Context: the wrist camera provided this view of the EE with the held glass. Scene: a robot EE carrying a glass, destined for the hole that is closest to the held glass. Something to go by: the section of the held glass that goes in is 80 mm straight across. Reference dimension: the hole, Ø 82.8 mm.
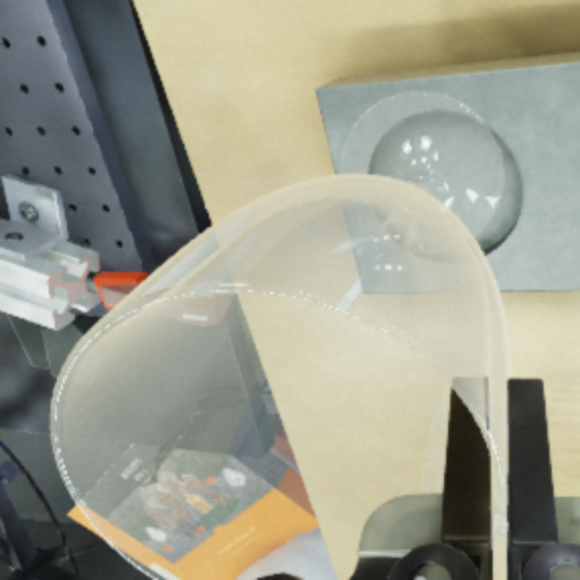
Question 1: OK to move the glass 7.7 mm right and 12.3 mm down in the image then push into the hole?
Not yet. Tilt the glass's back end 7° left and 4° down in the image, pivoting on its leading end. Then make that move, and guide it straight in.
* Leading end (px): (422, 177)
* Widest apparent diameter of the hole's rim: 161 px
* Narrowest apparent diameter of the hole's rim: 147 px
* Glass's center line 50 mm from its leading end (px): (407, 208)

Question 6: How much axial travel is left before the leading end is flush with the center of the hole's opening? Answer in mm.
Unclear from this far: about 9 to 41 mm. A closer look would help.
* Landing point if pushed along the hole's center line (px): (428, 168)
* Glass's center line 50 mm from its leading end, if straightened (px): (393, 215)
